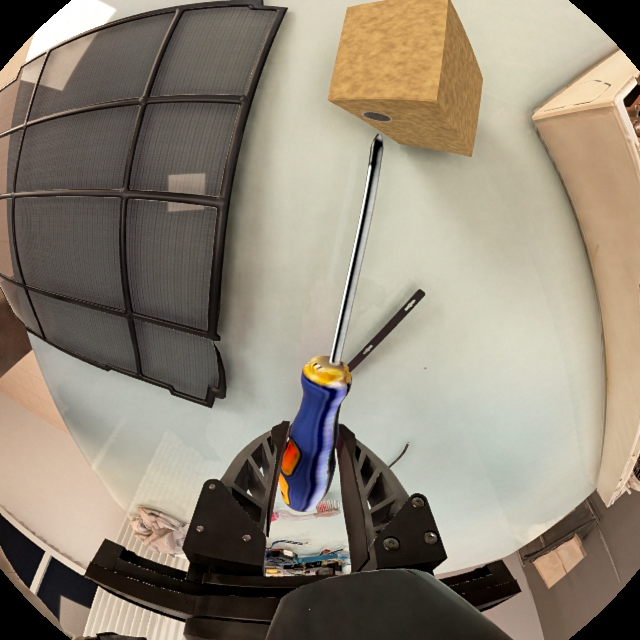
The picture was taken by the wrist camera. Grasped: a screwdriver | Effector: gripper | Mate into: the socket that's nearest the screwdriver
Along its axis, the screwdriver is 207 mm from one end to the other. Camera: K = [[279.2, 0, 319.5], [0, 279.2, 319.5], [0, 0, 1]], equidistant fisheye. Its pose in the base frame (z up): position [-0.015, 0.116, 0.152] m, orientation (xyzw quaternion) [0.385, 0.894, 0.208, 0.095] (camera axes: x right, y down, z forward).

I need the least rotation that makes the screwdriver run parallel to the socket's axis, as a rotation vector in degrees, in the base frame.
[-4, 6, 0]

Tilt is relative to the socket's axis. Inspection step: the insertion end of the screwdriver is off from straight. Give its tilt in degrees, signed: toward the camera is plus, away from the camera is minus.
-7°

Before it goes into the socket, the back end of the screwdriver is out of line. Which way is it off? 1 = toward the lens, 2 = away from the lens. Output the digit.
1

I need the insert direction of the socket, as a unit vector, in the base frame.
[-0.83, -0.56, 0.00]

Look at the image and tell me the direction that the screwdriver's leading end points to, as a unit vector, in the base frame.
[-0.83, -0.55, -0.12]

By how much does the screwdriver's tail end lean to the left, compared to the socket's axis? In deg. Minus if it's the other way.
0

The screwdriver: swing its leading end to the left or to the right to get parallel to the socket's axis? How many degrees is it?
0°
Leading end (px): [379, 134]
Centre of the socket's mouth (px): [377, 116]
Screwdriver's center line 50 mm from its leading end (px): [356, 256]
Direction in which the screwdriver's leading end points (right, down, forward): [0.17, -0.93, -0.33]
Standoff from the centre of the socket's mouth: 7 mm
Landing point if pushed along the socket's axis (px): [382, 117]
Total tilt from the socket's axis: 7°
